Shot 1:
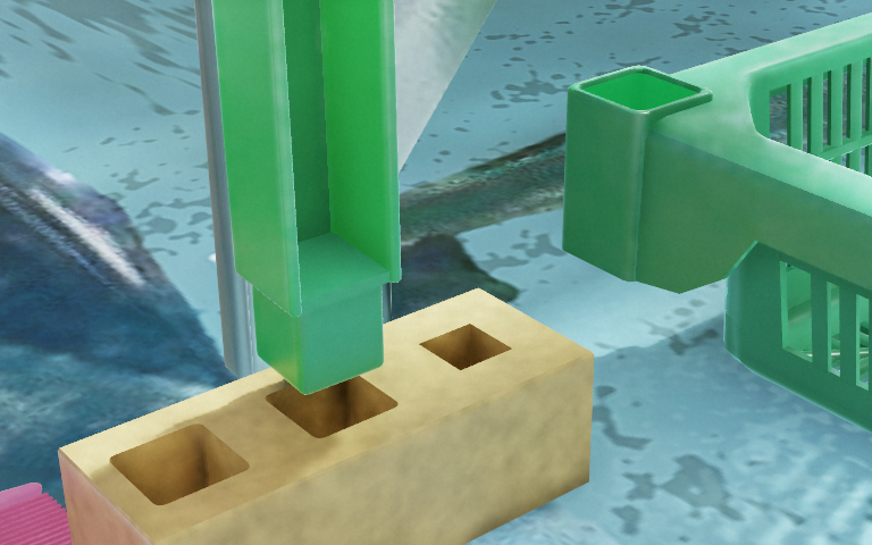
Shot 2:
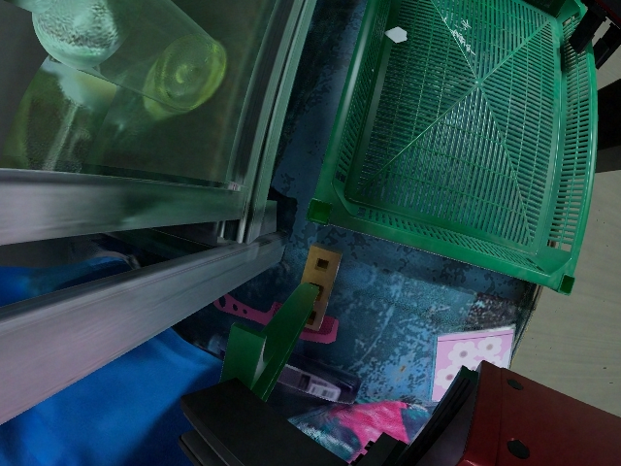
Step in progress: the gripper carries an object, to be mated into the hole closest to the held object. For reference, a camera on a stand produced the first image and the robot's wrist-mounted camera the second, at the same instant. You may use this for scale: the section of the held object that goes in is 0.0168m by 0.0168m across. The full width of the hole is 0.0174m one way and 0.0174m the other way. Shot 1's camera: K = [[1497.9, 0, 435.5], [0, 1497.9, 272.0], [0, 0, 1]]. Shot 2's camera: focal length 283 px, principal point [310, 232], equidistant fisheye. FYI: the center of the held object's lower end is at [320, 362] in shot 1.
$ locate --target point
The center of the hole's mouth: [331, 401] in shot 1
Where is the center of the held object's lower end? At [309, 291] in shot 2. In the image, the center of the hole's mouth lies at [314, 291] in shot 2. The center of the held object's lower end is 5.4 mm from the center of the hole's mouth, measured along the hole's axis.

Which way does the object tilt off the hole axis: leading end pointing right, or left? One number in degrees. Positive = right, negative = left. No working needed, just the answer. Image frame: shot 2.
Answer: -1
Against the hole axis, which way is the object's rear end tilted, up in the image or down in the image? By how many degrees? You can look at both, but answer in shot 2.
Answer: 1 degree down
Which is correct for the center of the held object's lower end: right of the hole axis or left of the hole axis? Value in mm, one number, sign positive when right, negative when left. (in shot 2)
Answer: -3.7
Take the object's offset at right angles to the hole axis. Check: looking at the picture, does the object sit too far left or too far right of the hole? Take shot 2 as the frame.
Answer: Too far left
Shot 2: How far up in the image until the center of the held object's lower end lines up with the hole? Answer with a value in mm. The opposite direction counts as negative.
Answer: -1.9
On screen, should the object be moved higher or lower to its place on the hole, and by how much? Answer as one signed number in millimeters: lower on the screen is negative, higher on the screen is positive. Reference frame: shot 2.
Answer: -1.9 mm
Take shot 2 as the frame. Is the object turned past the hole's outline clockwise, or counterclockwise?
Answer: clockwise
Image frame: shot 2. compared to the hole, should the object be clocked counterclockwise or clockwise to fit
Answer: counterclockwise
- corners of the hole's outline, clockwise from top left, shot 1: [261, 397], [343, 364], [401, 404], [317, 440]
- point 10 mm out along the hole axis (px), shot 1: [328, 350]
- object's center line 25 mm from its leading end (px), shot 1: [313, 234]
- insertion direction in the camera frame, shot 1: [0.01, 0.89, 0.46]
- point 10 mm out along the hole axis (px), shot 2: [312, 294]
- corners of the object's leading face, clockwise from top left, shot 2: [304, 281], [319, 286], [314, 301], [299, 295]
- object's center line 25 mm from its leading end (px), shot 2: [304, 299]
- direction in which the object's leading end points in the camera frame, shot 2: [0.18, -0.10, 0.98]
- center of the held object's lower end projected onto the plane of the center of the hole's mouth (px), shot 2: [310, 289]
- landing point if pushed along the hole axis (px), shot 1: [322, 389]
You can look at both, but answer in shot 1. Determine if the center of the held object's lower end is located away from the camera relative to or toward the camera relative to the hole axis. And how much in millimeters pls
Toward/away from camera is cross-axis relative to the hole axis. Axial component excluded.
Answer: 3.9 mm away
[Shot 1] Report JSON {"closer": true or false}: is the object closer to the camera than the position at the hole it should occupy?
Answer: {"closer": false}
